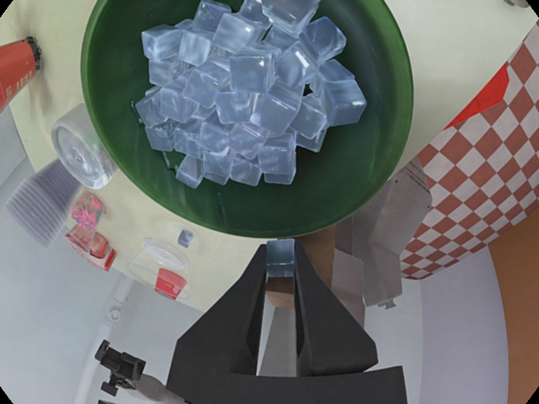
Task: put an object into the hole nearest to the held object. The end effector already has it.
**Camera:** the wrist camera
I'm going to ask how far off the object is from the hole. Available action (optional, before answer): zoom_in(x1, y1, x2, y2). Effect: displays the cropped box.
zoom_in(240, 230, 340, 330)
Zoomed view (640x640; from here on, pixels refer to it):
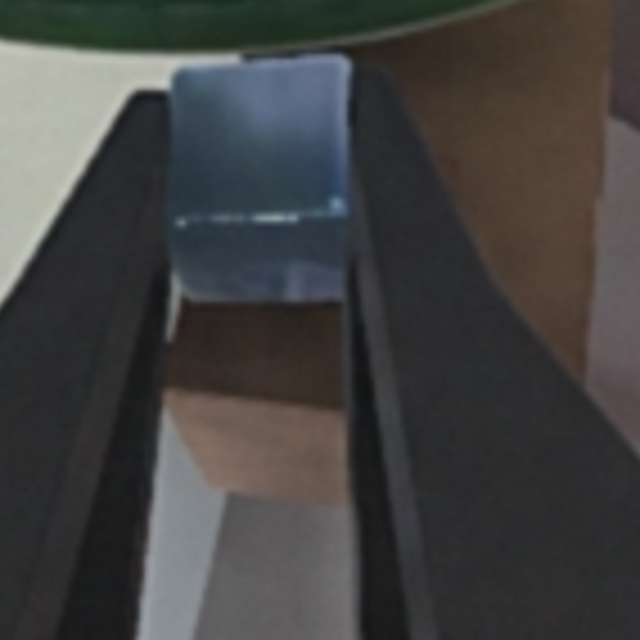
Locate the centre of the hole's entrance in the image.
(363, 225)
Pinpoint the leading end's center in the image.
(283, 224)
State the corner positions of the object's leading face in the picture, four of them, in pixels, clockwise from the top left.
(197, 150), (376, 141), (376, 303), (185, 308)
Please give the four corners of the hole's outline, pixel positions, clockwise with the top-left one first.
(289, 140), (467, 156), (444, 317), (254, 296)
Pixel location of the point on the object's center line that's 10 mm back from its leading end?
(267, 177)
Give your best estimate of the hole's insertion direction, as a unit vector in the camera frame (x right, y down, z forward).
[0.17, 0.69, 0.71]
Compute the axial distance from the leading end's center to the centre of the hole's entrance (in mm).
9.1 mm
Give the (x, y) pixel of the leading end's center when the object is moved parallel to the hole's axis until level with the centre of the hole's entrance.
(293, 264)
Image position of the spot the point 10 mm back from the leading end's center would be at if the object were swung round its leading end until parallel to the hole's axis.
(270, 174)
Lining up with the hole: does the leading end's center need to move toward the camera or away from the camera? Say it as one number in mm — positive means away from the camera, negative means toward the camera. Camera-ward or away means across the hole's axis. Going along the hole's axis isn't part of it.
2.8
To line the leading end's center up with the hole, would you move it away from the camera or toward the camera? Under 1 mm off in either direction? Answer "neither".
away
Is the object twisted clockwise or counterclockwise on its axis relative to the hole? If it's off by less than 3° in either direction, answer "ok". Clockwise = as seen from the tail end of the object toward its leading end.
counterclockwise
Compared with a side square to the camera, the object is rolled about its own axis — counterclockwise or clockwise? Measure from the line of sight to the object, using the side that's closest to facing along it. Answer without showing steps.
clockwise
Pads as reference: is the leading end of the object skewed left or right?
right
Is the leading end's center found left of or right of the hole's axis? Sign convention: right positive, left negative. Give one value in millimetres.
-7.9
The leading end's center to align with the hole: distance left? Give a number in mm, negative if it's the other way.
-7.9
